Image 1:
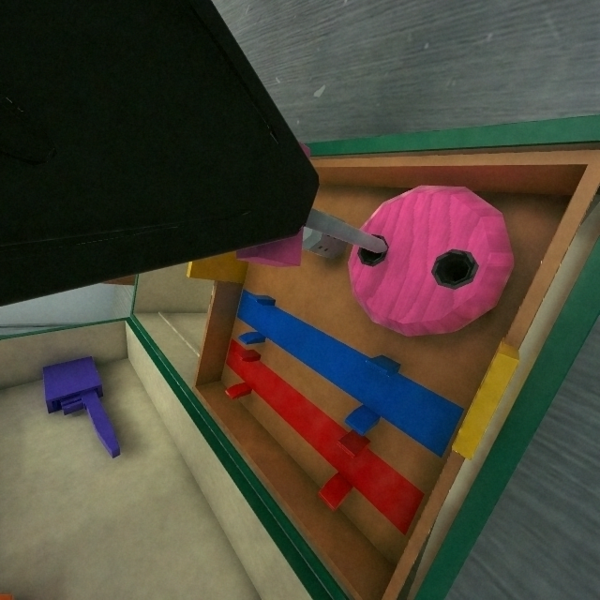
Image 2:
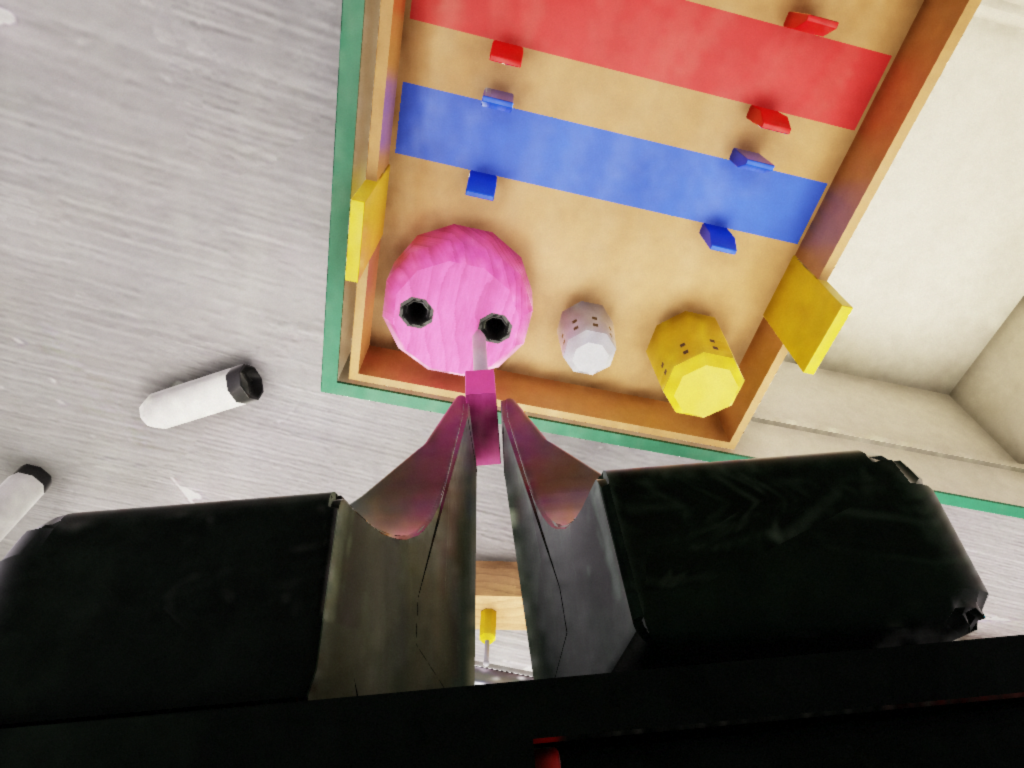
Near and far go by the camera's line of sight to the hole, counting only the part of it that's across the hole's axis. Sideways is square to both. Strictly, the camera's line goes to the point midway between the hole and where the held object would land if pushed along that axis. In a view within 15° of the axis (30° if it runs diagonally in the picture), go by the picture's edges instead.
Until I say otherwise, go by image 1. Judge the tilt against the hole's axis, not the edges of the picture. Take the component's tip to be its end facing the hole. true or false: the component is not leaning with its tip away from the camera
true
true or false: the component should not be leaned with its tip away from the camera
false
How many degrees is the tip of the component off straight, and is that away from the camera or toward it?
4°, toward the camera
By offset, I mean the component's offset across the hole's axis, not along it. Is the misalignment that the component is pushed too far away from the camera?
No
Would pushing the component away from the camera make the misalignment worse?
No
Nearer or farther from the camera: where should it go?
farther
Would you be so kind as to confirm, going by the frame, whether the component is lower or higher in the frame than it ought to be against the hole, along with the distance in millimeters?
Higher, 2.0 mm
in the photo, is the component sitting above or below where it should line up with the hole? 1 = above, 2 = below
1
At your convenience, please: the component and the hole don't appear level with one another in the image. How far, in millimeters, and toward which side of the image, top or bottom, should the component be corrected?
Toward the bottom, 2.0 mm
